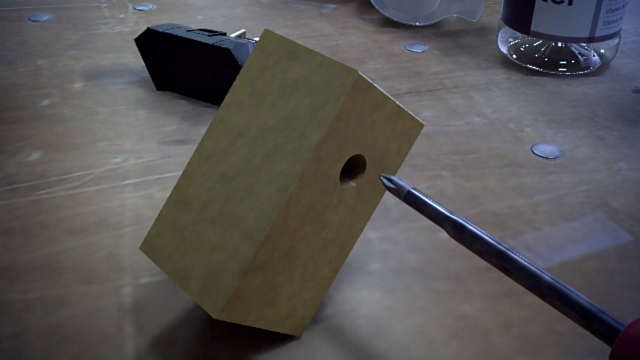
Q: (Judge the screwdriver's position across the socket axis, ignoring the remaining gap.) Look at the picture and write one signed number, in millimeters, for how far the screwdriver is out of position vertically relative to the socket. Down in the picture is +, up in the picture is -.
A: -2.7 mm

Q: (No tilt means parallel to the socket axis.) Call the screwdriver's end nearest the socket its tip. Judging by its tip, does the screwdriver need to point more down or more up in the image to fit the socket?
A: down

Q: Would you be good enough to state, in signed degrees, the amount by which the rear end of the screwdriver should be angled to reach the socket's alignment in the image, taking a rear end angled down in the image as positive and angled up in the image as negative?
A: -3°

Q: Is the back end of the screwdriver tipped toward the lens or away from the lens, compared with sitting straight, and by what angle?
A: Away from the lens, 2°

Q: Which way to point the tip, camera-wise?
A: Away from the camera.
